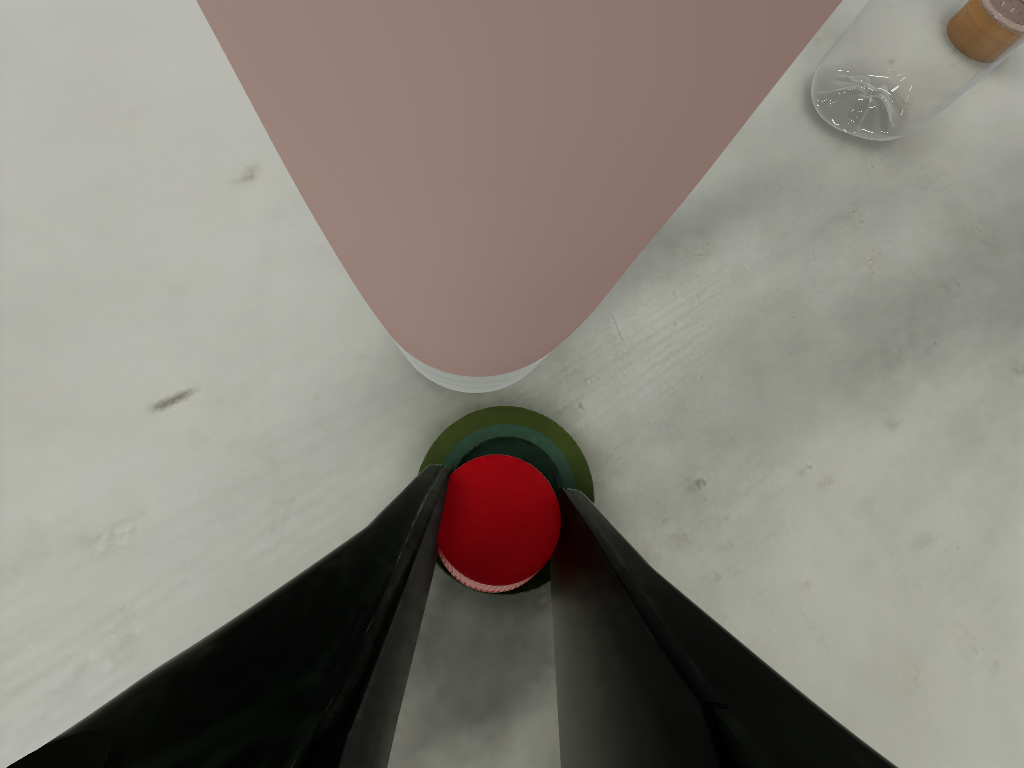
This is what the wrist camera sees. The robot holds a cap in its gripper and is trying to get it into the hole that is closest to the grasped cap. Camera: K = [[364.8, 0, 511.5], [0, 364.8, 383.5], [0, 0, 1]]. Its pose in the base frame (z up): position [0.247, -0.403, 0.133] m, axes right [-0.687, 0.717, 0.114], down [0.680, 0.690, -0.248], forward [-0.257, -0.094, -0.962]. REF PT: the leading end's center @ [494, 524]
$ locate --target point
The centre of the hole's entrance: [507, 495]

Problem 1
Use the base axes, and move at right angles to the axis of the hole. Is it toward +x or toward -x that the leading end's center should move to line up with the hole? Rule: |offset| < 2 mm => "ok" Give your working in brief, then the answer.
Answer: Move to the right ≈ 4.2 mm, along [-0.69, 0.72, 0.00]
Move toward the bottom of the picture ≈ -7.1 mm, along [0.72, 0.69, 0.00]
x: 4.2 × -0.69 + -7.1 × 0.72 = -8.0 mm
=> -x
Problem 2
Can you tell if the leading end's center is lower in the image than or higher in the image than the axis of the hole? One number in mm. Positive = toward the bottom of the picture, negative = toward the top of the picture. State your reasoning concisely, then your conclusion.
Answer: Leading end at [494, 524], hole at [507, 495]
Gap along the axis ≈ 9.4 mm
Pushed straight in, it lands at [492, 520]
Its miss has a component of 25.5 px toward the bottom of the picture
Scale that way ≈ 3.6 px/mm
Offset = 25.5 / 3.6 = 7.1 mm
=> 7.1
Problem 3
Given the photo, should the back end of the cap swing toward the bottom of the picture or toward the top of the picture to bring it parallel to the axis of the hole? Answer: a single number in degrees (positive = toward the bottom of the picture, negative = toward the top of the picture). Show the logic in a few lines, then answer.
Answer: Leading end at [494, 524]
10 mm back along its center line: [498, 513]
If it were straight, that would be at [497, 529]
The difference has a component of 15.5 px toward the top of the picture
At about 4.42 px/mm, that's 15.5 / 4.42 = 3.5 mm
Its back end leans asin(3.5 / 10) = 20° that way, so its leading end points toward the bottom of the picture
=> 20
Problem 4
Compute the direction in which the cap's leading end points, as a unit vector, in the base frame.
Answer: [0.27, 0.22, -0.94]
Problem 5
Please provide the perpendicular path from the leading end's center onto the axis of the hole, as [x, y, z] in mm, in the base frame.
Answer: [-8.0, -1.9, 0.0]
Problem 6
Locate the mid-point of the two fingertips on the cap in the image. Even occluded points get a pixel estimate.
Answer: [503, 474]
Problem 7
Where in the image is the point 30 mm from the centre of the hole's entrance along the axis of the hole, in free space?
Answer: [520, 501]
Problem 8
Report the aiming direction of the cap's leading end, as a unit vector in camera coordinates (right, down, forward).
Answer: [-0.13, 0.57, 0.81]
